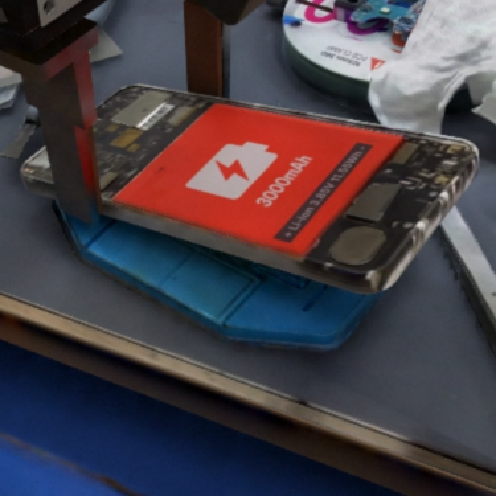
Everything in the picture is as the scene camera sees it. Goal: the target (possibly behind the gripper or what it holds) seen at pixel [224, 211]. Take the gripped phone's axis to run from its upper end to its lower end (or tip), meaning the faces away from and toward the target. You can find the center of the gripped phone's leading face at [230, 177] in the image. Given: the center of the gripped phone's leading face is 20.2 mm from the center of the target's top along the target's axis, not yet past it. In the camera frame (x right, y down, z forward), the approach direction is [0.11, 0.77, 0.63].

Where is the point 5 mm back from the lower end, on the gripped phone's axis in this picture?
[228, 166]
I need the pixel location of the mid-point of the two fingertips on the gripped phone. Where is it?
[148, 152]
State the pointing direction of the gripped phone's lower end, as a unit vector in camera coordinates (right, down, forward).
[0.27, 0.82, 0.50]
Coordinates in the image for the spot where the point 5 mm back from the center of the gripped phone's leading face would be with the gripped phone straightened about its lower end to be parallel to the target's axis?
[230, 167]
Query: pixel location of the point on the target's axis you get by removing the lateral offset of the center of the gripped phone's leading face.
[224, 170]
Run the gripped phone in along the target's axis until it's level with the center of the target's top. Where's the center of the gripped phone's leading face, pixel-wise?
[230, 218]
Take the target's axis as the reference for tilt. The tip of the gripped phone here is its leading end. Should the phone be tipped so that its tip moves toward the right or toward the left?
Its tip should move toward the left.
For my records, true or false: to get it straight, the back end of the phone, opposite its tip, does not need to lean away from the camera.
True
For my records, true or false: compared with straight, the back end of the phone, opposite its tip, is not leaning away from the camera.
False
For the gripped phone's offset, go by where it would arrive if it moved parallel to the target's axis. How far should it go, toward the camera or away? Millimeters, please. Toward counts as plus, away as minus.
-3.9 mm
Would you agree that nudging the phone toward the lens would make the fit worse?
Yes
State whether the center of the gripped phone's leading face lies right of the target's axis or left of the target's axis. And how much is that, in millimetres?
right, 2.2 mm
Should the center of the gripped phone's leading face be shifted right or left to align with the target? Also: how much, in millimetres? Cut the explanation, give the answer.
left, 2.2 mm
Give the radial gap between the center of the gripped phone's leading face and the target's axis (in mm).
4.5 mm
